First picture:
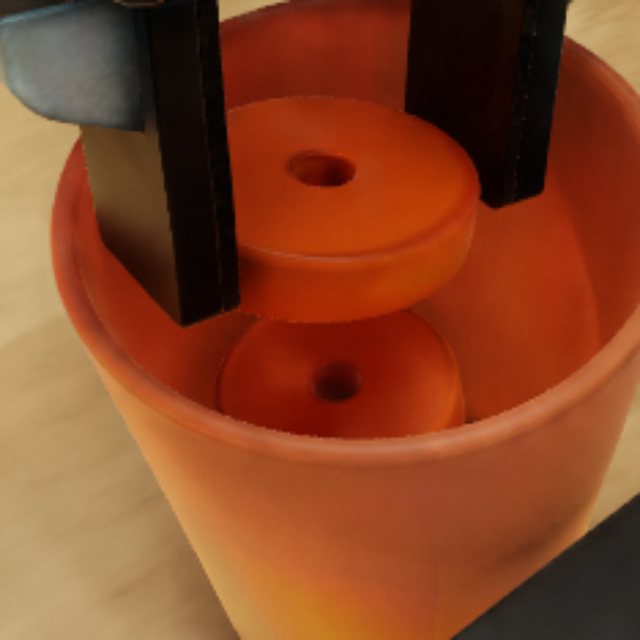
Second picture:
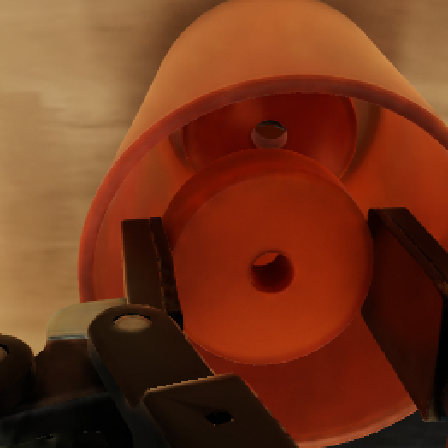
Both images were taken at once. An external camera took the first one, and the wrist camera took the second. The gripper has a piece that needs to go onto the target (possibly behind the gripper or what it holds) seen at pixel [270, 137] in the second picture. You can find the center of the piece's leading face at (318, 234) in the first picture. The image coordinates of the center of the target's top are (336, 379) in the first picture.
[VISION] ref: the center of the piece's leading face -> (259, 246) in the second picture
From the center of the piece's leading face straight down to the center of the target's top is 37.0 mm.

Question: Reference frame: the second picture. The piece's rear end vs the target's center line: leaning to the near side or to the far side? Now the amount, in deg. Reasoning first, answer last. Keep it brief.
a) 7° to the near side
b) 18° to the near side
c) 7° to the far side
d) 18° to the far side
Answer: Leading end at (259, 246)
10 mm back along its center line: (271, 270)
If it were straight, that would be at (261, 277)
The difference has a component of 6.2 px to the near side
At about 4.95 px/mm, that's 6.2 / 4.95 = 1.3 mm
Its rear end leans asin(1.3 / 10) = 7° that way, so its leading end points to the far side
Final answer: a
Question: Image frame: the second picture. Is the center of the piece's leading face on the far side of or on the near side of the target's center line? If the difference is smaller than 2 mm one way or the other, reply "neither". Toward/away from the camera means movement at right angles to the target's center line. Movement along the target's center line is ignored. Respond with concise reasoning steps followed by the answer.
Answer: The second picture: leading end at (259, 246), target at (270, 137)
The first picture: leading end at (318, 234), target at (336, 379)
Let g be the gap along the axis, d the offset away from the second picture's camera, and s the offset to the right in the second picture
s ≈ -3.5 mm
In the second picture it looks 19.3 mm out along the axis: 0.43 g + 0.9 d + 0.02 s = 19.3
In the first picture it looks 18.1 mm out along the axis: 0.6 g - 0.65 d + 0.46 s = 18.1
Solving: g = 37.0 mm, d = 3.8 mm
Final answer: Far side
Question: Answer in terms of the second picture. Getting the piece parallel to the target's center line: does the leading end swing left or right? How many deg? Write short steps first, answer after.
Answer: Leading end at (259, 246)
10 mm back along its center line: (271, 270)
If it were straight, that would be at (261, 277)
The difference has a component of 10.2 px right
At about 5.87 px/mm, that's 10.2 / 5.87 = 1.7 mm
Its rear end leans asin(1.7 / 10) = 10° that way, so its leading end points left
Final answer: 10° right
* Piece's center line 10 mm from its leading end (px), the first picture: (318, 165)
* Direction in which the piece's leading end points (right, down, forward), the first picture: [-0.06, 0.78, 0.63]
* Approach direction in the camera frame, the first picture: [-0.01, 0.63, 0.78]
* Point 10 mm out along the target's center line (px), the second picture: (272, 158)
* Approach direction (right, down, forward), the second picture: [0.15, -0.51, 0.85]
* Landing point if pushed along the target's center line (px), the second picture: (255, 155)
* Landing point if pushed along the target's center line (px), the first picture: (335, 408)
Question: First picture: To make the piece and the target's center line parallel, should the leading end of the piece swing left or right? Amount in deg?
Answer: 4° right
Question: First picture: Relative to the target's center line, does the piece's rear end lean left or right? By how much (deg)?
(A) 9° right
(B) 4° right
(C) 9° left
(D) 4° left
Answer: B
